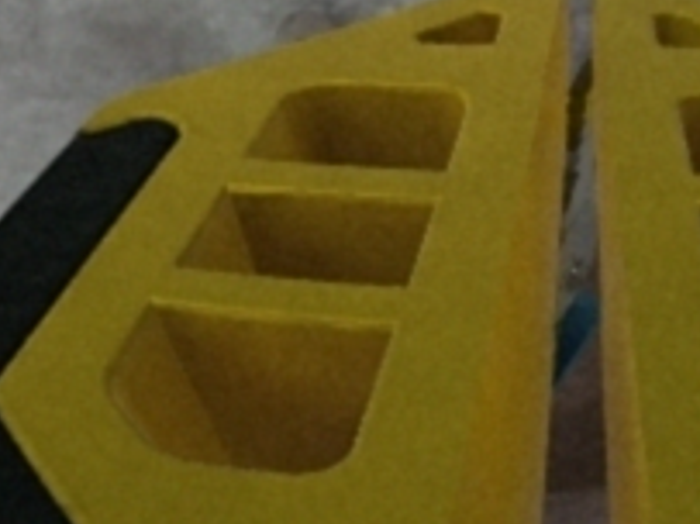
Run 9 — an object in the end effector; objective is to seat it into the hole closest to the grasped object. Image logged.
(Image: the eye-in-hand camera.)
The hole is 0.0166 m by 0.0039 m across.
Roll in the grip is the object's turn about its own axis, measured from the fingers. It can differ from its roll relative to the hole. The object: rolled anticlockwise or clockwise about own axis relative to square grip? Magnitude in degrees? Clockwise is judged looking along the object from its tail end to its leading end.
clockwise, 25.4°

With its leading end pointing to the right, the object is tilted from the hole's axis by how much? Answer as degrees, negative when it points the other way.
0.8

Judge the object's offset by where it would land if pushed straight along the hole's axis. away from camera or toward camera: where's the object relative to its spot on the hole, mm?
away from camera, 3.0 mm

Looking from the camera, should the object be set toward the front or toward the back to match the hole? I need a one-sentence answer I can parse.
It should be set toward the front.

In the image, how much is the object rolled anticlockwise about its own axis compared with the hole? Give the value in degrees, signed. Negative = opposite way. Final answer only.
-0.3

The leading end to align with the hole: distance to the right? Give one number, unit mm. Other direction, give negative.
-0.2

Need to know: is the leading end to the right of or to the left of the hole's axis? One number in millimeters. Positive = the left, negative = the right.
-0.2
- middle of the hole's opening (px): [546, 362]
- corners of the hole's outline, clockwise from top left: [566, 299], [601, 315], [524, 430], [486, 412]
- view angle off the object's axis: 37.8°
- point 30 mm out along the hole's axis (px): [581, 149]
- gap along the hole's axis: 5.9 mm
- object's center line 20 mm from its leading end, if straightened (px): [582, 160]
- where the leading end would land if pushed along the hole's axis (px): [552, 339]
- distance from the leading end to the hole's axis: 3.0 mm
